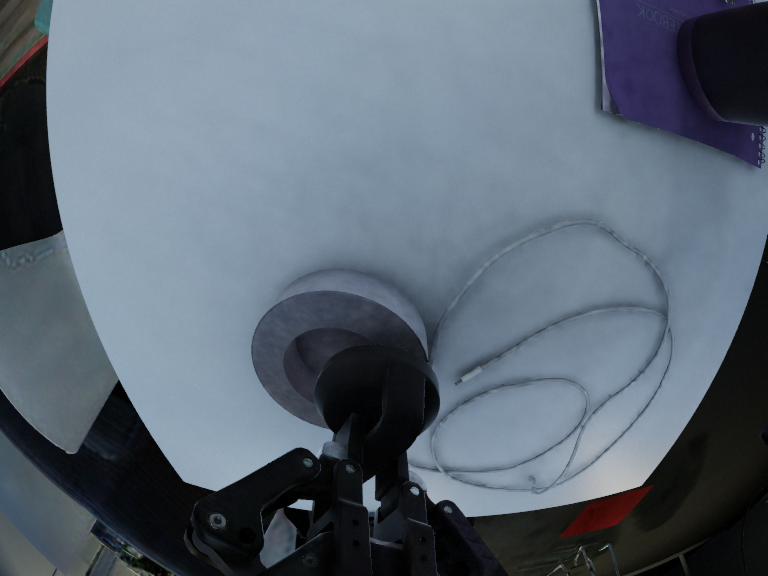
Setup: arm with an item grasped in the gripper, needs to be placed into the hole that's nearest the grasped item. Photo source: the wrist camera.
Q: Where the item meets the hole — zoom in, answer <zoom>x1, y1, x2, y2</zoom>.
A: <zoom>190, 180, 520, 510</zoom>
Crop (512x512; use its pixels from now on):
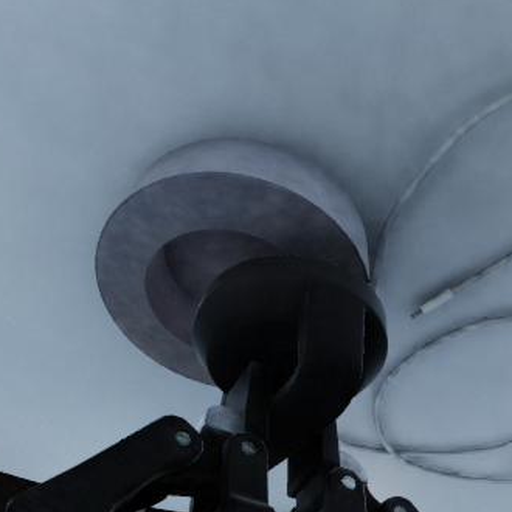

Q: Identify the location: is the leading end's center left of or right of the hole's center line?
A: right

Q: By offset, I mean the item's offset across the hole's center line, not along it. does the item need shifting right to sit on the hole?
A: no

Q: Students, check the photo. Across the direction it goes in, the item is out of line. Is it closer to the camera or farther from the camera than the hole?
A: Closer

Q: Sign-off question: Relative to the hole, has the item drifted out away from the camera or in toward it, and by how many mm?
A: In toward the camera, 11.0 mm

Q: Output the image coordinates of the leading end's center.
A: (291,328)

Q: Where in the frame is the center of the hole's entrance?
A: (227,300)

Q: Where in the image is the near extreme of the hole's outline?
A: (238,229)

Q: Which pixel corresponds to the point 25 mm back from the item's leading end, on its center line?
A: (285,374)

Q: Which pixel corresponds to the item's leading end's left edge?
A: (199,308)

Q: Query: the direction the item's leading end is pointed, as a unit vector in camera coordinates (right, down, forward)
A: [0.08, -0.44, 0.89]

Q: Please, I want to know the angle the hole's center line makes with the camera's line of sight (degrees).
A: 41.9

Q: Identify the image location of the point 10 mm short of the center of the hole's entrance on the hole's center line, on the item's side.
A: (222,314)

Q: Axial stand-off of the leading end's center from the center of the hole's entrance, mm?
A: 21.2 mm

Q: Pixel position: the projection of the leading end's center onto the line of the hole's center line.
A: (218,332)

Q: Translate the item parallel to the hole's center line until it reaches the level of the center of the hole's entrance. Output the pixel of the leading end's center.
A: (295,295)

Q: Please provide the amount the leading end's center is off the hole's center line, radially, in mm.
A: 31.4
